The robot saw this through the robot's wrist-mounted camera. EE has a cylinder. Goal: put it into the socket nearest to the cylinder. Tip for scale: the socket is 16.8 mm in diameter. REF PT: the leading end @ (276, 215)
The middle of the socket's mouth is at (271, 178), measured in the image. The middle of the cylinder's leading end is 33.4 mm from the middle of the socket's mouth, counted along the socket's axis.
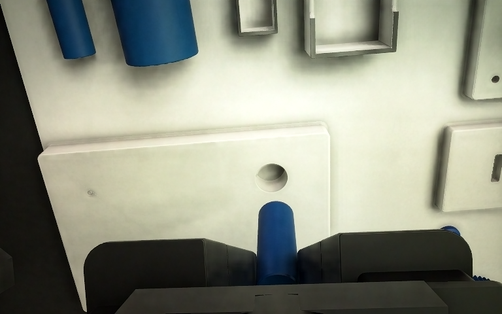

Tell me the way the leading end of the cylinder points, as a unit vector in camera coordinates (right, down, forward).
[0.04, -0.43, 0.90]

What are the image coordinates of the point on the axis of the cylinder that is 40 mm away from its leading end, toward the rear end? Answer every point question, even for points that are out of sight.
(277, 274)

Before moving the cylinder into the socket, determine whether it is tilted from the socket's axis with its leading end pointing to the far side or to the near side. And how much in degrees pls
Near side, 1°

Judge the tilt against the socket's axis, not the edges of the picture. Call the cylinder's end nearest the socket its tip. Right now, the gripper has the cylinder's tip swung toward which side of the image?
Right

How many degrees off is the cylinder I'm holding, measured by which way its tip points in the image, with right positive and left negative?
4°

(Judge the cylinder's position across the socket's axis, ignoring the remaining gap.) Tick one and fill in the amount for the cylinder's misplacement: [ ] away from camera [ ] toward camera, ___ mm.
Away from camera, 2.0 mm

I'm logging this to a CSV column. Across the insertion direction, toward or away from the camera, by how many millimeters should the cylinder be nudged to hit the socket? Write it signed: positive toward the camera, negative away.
2.0

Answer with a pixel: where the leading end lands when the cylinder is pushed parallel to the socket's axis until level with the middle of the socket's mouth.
(271, 181)

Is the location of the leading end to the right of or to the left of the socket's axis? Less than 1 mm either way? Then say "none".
none
